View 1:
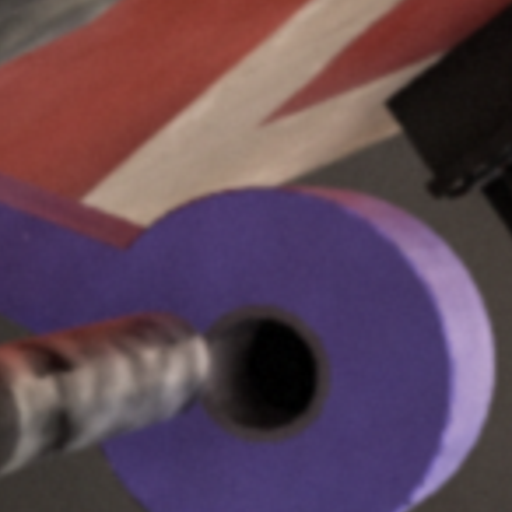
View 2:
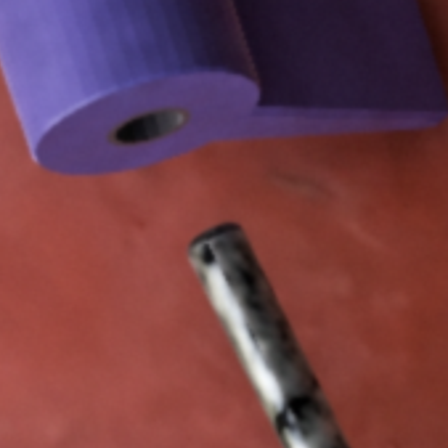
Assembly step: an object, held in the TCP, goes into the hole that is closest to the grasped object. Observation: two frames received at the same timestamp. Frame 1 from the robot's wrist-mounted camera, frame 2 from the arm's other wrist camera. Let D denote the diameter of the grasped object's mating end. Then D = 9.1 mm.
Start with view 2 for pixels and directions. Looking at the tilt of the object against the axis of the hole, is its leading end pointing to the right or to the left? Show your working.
Leading end at (211, 234)
20 mm back along its center line: (272, 356)
If it were straight, that would be at (254, 363)
The difference has a component of 18.8 px to the right
At about 6.64 px/mm, that's 18.8 / 6.64 = 2.8 mm
Its rear end leans asin(2.8 / 20) = 8° that way, so its leading end points to the left
Final answer: left
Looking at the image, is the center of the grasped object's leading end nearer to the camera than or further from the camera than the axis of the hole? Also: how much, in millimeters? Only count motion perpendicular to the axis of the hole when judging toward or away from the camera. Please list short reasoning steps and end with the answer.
View 2: leading end at (211, 234), hole at (149, 127)
View 1: leading end at (165, 363), hole at (260, 373)
Let g be the gap along the axis, d the offset away from view 2's camera, and s the offset to the right in view 2
s ≈ 3.7 mm
In view 2 it looks 16.5 mm out along the axis: 0.95 g + 0.32 d = 16.5
In view 1 it looks -3.2 mm across the axis (down is positive): -1.0 d + 0.02 s = -3.2
Solving: g = 16.3 mm, d = 3.3 mm
Final answer: 3.3 mm further
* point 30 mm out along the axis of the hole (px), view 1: (176, 398)
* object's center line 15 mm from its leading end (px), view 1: (93, 383)
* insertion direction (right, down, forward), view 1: [0.42, 0.04, 0.90]
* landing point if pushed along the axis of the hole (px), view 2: (175, 126)
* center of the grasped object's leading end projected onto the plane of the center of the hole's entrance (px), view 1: (211, 352)
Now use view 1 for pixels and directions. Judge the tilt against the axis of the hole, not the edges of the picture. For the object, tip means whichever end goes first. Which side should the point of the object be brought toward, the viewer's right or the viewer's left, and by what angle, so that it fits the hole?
The viewer's left, 8°
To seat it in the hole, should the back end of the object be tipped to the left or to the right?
right
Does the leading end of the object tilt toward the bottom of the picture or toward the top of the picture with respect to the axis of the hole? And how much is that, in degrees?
3° up
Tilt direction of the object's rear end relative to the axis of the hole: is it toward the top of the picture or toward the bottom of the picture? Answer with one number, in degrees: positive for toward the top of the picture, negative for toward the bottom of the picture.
-3
